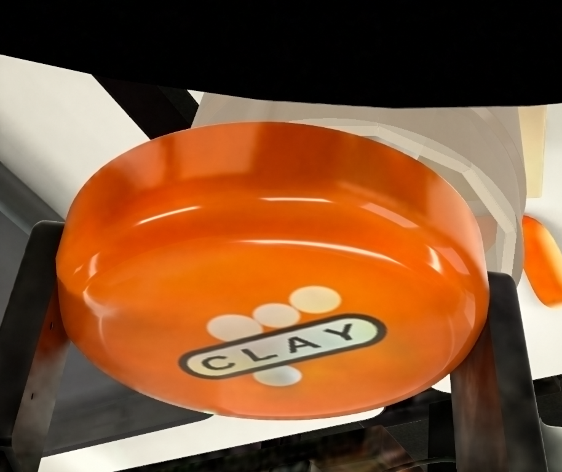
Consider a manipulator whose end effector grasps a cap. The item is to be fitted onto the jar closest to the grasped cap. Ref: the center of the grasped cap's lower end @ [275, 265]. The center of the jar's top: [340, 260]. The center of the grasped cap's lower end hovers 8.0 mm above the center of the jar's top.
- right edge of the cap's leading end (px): [475, 279]
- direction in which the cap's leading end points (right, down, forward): [0.01, -0.80, 0.60]
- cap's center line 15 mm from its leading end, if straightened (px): [261, 333]
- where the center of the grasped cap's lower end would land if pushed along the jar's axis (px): [282, 233]
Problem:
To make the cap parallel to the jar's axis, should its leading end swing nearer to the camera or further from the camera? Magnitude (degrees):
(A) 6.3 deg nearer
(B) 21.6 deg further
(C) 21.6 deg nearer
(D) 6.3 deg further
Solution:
D
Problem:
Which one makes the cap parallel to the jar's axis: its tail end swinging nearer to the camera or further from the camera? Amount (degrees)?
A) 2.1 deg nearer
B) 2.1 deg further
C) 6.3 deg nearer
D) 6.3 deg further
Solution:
C
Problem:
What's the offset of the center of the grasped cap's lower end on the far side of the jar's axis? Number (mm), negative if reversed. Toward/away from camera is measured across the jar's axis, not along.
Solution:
-4.8
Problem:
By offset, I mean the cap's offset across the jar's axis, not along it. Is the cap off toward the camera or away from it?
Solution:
toward
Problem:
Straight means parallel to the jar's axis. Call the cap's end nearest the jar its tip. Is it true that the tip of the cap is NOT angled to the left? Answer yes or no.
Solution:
no
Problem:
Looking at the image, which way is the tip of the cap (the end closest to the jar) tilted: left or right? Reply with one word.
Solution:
left
